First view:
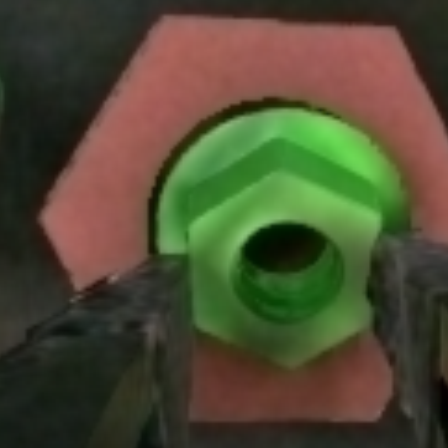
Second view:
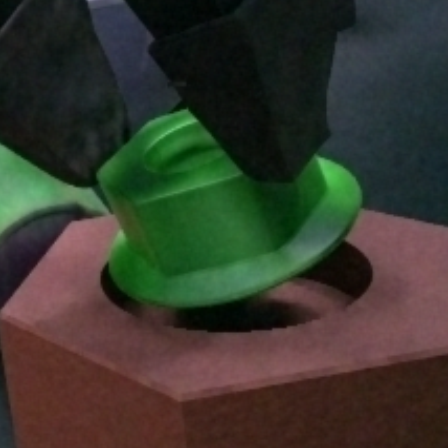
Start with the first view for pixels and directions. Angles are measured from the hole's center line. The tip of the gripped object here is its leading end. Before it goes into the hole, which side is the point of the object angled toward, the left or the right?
It's angled toward the right.
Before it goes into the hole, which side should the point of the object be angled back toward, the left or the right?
It should be angled back toward the left.
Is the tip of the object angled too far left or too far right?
Too far right
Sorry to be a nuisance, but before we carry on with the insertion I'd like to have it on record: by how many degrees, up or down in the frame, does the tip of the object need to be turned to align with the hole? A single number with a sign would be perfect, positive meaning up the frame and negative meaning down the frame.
-16.1°
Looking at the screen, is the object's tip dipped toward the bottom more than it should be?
No
